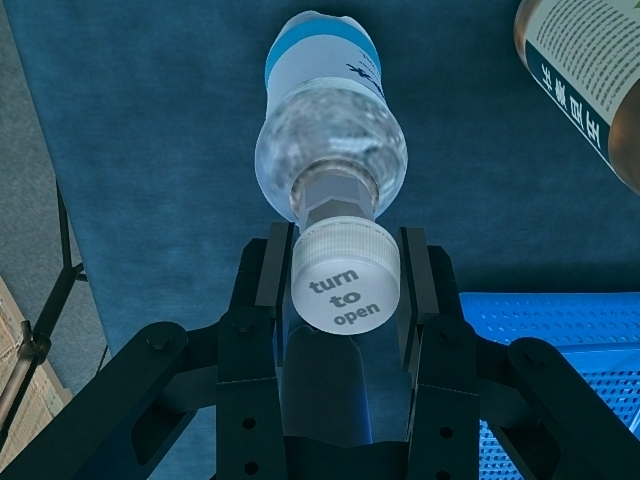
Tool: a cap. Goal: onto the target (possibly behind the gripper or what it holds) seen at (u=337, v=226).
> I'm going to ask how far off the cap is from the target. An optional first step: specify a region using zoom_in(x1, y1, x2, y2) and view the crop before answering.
zoom_in(240, 100, 490, 350)
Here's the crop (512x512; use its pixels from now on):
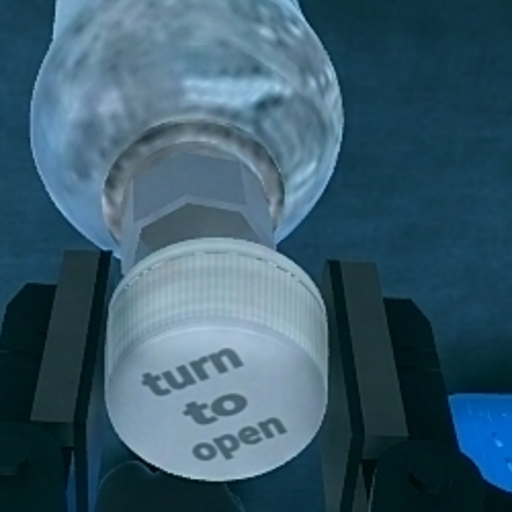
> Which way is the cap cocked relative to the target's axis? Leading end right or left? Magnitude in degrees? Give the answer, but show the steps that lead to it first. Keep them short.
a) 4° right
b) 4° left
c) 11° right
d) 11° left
Leading end at [216, 326]
10 mm back along its center line: [215, 372]
If it were straight, that would be at [221, 372]
The difference has a component of 5.4 px left
At about 7.43 px/mm, that's 5.4 / 7.43 = 0.7 mm
Its tail end leans asin(0.7 / 10) = 4° that way, so its leading end points right
Final answer: a
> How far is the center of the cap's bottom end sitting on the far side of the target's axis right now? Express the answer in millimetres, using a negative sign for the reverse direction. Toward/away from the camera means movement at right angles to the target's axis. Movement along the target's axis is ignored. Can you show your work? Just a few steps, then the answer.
Leading end at [216, 326], target at [199, 259]
Gap along the axis ≈ 28.4 mm
Pushed straight on, it lands at [204, 216]
Its miss has a component of 42.0 px toward the camera
Scale that way ≈ 5.09 px/mm
Offset = 42.0 / 5.09 = 8.3 mm
Final answer: -8.3
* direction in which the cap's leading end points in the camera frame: [0.04, -0.60, 0.80]
